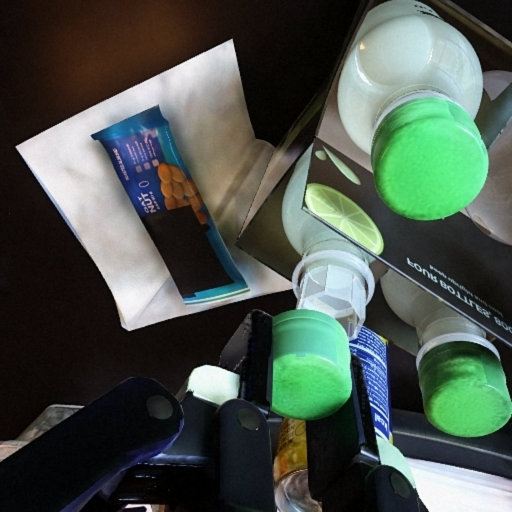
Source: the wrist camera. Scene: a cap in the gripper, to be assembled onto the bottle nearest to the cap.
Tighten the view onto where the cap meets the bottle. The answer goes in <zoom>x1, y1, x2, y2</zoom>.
<zoom>200, 270, 400, 470</zoom>
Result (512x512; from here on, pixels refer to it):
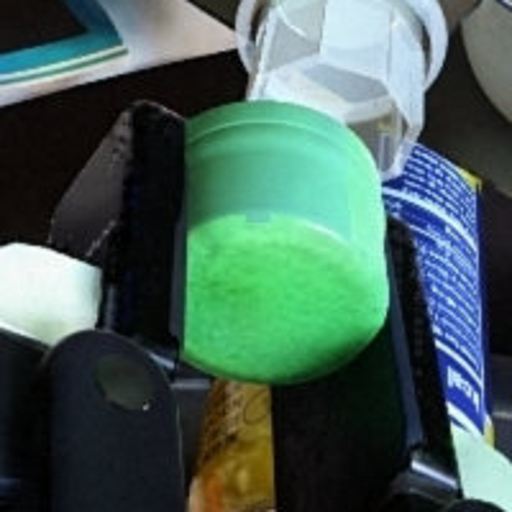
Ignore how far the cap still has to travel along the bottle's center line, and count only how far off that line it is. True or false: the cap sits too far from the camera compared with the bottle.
True
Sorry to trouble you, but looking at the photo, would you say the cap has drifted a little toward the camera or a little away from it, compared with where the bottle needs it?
away
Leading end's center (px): (263, 189)
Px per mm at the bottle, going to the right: 8.9
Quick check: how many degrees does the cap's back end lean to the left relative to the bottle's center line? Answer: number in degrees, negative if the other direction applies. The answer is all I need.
-7
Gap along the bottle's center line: 6.7 mm
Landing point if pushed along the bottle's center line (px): (270, 150)
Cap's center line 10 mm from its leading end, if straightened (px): (253, 253)
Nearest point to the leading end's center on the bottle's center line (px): (325, 166)
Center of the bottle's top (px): (329, 127)
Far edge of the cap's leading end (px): (253, 271)
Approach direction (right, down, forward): [0.19, -0.52, 0.83]
